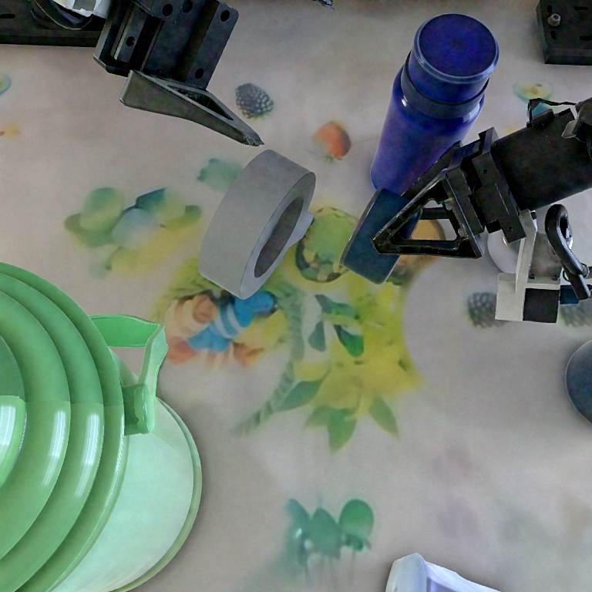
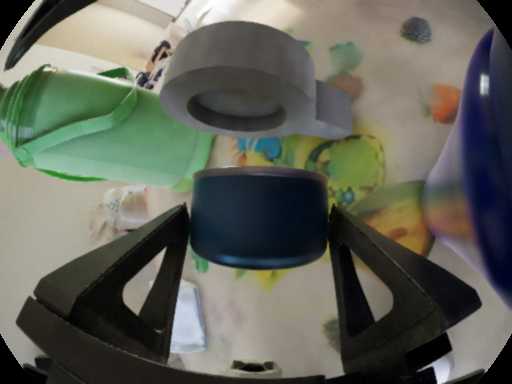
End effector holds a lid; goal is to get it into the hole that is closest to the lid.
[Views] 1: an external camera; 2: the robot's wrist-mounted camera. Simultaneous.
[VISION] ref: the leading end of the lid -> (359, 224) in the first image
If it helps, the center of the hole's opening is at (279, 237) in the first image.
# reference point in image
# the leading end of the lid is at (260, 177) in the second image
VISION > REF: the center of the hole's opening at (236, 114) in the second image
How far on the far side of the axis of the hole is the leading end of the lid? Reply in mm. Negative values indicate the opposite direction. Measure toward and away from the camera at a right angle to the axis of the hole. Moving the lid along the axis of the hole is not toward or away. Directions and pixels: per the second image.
-36.1
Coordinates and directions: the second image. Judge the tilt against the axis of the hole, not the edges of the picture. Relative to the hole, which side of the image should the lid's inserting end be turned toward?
Right
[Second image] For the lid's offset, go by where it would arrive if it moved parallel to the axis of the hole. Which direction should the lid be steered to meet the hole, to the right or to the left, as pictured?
It should be steered to the left.
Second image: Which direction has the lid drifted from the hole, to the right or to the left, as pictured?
It has drifted to the right.
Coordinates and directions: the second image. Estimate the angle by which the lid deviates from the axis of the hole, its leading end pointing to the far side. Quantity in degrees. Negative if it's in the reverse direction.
0
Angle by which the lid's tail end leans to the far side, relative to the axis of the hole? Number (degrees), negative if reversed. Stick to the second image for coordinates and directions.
0
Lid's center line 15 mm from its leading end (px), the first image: (375, 233)
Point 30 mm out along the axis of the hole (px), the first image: (310, 255)
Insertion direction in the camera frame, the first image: [-0.85, -0.50, 0.14]
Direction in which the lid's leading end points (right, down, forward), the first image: [-0.87, -0.48, 0.09]
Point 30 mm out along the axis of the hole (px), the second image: (231, 152)
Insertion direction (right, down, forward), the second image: [0.09, -0.99, 0.05]
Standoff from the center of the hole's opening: 50.5 mm
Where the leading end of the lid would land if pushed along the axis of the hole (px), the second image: (268, 93)
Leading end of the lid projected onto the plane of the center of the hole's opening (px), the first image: (305, 194)
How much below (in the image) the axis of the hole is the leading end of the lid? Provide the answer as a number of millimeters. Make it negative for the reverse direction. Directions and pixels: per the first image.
-40.4
